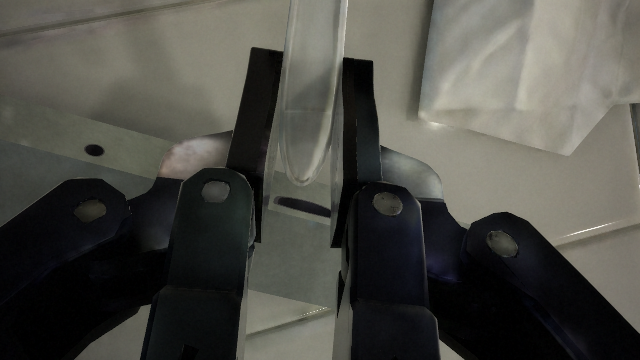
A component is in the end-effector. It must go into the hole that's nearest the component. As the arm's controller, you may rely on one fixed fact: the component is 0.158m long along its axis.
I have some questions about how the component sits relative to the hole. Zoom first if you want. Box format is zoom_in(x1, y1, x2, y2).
zoom_in(160, 10, 460, 310)
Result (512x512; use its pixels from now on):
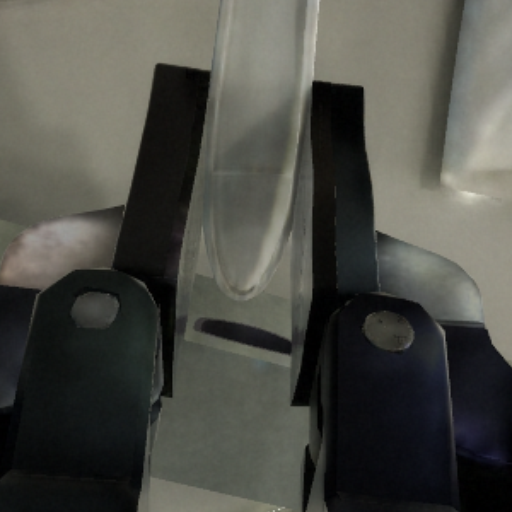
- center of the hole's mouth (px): (247, 335)
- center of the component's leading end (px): (240, 297)
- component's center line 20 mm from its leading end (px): (252, 185)
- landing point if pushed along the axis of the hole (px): (222, 336)
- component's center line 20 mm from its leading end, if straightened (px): (288, 189)
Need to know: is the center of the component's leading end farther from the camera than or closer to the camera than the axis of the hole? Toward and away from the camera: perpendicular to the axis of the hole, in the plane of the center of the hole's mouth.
closer
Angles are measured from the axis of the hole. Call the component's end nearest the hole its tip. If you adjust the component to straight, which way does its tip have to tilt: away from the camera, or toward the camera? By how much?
Toward the camera, 5 degrees
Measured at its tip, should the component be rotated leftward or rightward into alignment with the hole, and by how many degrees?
Leftward, 13°
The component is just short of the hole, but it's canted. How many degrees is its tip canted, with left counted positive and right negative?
-13°
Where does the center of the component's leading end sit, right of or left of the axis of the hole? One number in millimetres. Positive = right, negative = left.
-3.3
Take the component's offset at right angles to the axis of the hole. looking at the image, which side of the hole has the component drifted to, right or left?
left
